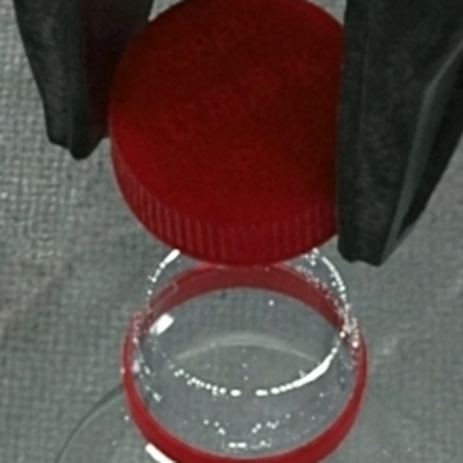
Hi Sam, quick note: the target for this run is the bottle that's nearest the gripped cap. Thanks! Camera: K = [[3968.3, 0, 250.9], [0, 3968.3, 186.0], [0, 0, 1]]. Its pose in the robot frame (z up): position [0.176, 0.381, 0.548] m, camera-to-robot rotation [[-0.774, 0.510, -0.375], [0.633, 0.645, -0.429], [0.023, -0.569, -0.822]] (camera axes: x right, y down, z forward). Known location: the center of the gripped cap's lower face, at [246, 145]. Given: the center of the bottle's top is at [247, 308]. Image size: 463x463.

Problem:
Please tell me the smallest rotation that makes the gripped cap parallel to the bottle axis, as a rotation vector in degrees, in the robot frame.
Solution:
[4, -9, 0]
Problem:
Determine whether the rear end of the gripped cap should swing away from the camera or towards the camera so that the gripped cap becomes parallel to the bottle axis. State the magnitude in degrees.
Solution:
9° away
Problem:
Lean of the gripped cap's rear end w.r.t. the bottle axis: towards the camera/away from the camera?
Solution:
towards
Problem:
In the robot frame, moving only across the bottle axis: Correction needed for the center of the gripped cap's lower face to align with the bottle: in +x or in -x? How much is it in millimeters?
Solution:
1.5 mm -x
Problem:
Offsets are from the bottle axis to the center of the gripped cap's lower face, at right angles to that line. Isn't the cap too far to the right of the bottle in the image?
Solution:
No
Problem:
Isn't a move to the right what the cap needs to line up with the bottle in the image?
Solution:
Yes
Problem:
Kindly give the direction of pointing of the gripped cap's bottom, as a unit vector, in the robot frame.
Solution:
[-0.15, -0.07, -0.99]
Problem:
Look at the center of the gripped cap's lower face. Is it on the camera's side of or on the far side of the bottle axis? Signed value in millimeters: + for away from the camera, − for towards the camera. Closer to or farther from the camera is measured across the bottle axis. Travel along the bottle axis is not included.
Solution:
-1.4
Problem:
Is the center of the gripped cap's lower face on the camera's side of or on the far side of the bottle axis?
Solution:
camera's side
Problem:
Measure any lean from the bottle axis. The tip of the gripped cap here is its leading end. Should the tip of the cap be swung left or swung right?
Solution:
It should be swung left.
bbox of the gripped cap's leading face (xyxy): [112, 26, 381, 267]
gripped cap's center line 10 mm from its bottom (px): [241, 101]
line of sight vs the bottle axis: 33°
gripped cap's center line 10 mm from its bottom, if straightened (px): [248, 89]
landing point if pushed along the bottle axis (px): [239, 318]
